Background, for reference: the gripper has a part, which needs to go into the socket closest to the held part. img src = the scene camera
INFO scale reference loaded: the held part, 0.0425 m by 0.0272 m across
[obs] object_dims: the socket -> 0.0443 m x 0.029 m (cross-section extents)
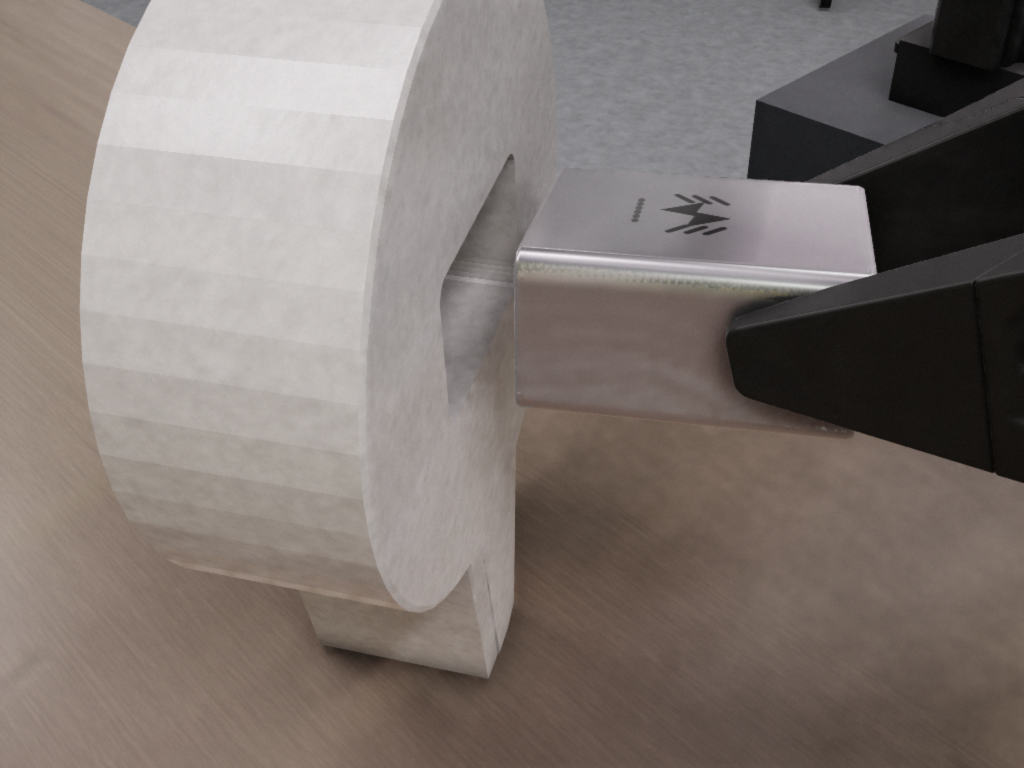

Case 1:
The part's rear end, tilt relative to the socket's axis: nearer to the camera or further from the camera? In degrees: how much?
Further, 2°
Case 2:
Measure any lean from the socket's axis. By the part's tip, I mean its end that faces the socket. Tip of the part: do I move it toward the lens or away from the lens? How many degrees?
Away from the lens, 2°
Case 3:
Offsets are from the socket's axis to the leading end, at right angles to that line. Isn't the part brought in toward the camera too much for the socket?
Yes
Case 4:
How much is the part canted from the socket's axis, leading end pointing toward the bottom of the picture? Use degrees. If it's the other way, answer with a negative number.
3
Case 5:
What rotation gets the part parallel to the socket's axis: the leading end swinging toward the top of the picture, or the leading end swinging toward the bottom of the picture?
Up
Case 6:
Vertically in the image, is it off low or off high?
High
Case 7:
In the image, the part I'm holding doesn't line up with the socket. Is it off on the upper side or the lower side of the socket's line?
upper
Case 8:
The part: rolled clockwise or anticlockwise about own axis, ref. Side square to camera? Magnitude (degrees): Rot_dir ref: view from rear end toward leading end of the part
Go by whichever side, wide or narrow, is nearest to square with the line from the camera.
Anticlockwise, 25°
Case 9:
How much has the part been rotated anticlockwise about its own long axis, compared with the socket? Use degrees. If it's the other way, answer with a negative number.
-11
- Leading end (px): (538, 280)
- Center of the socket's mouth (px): (483, 284)
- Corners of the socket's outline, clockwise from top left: (514, 145), (518, 280), (451, 432), (438, 289)
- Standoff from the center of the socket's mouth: 10.0 mm
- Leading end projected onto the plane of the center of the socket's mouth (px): (480, 273)
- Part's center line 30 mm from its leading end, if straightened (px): (719, 303)
